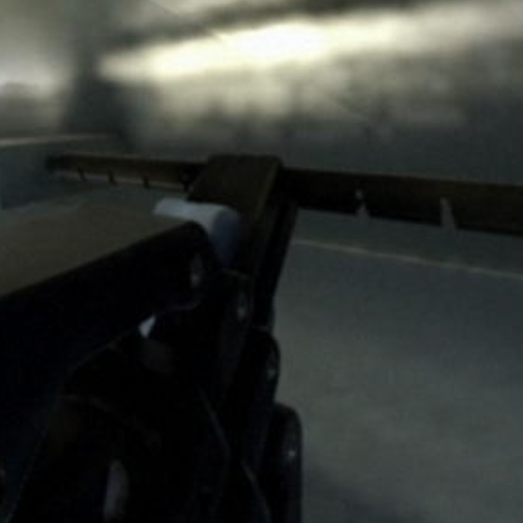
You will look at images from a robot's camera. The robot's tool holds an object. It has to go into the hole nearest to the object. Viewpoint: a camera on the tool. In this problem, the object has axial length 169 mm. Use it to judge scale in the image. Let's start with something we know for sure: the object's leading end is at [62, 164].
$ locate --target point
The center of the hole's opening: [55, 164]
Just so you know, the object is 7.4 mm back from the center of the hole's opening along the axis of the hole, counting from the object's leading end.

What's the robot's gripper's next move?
Shift the object 3.0 mm away from the viewer. Then guide it straight in.
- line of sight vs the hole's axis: 43°
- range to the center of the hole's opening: 19.0 cm
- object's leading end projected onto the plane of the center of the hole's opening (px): [50, 163]
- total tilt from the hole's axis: 2°
